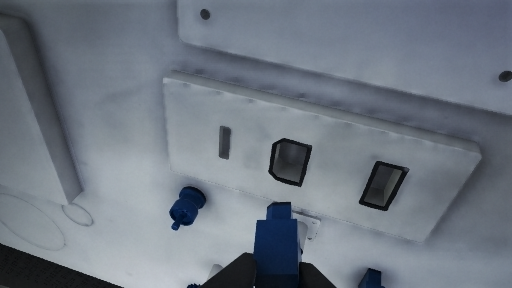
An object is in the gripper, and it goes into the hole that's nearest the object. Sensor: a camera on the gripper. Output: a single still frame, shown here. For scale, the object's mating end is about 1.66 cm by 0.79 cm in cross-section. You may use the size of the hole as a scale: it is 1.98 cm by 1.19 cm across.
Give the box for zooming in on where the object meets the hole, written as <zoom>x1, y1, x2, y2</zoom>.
<zoom>160, 48, 400, 288</zoom>
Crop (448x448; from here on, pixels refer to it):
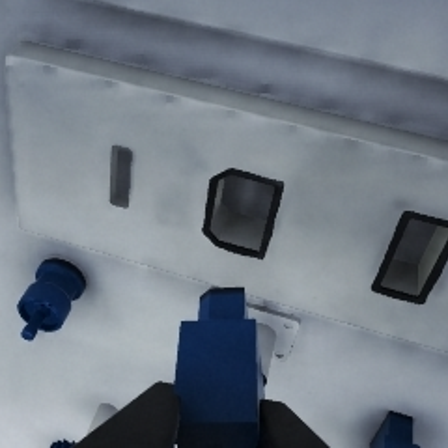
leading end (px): (226, 319)
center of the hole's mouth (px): (239, 214)
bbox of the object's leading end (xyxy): [200, 287, 251, 349]
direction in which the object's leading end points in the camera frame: [0.08, -0.61, 0.79]
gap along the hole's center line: 29.1 mm
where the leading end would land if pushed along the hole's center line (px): (257, 216)
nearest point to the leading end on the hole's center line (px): (205, 316)

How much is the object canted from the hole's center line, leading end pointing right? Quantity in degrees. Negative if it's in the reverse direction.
-11

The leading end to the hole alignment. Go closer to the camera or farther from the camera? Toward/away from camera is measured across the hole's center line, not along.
farther

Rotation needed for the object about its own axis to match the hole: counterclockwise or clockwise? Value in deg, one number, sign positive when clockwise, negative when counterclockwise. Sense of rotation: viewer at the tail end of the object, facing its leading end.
15

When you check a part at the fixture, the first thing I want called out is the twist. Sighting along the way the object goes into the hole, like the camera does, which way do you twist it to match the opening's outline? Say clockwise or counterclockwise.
clockwise

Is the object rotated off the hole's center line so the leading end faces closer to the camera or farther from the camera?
farther

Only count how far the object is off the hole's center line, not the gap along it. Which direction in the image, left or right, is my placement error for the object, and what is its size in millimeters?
Right, 3.7 mm

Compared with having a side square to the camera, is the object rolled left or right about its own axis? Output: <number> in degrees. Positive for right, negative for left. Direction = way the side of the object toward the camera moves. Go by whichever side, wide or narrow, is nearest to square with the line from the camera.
-7
